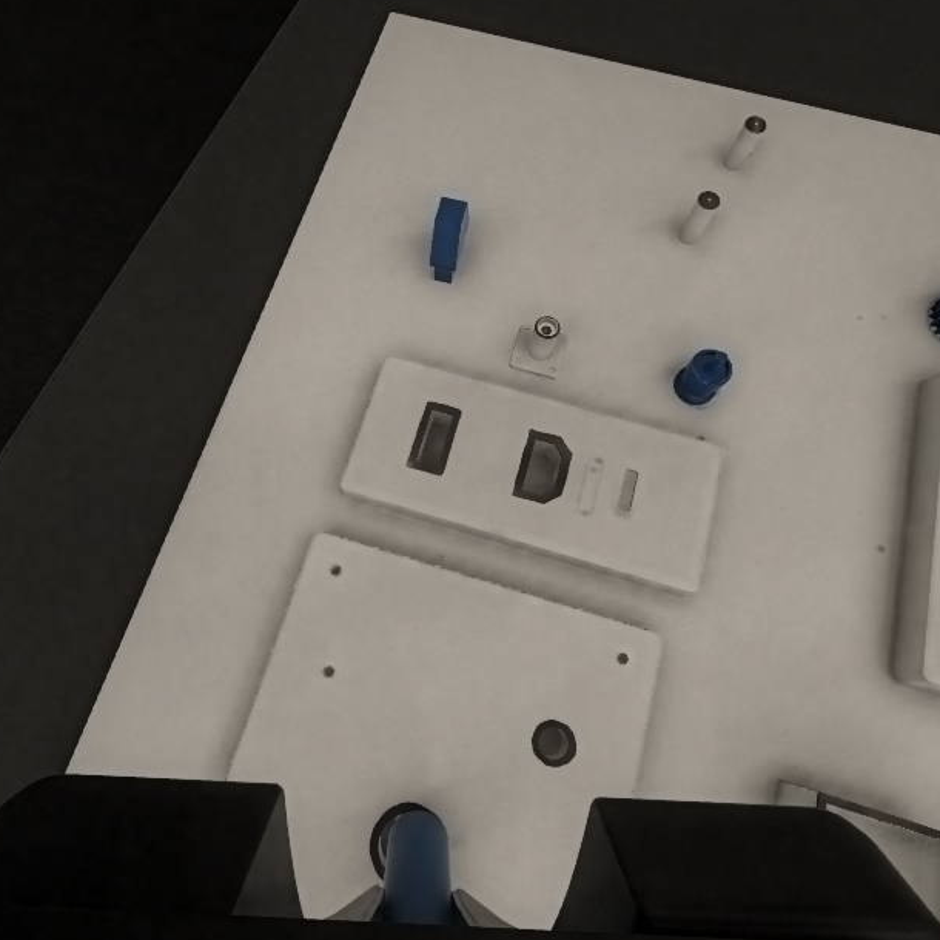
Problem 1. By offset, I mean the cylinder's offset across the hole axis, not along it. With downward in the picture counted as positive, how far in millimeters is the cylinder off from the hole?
-2.9 mm
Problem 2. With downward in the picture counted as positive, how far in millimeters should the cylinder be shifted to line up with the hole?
+2.9 mm
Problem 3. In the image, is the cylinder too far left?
No
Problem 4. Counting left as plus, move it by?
2.6 mm
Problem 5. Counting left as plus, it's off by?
-2.6 mm
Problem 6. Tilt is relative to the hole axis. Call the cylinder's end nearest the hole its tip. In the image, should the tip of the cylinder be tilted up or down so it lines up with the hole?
down
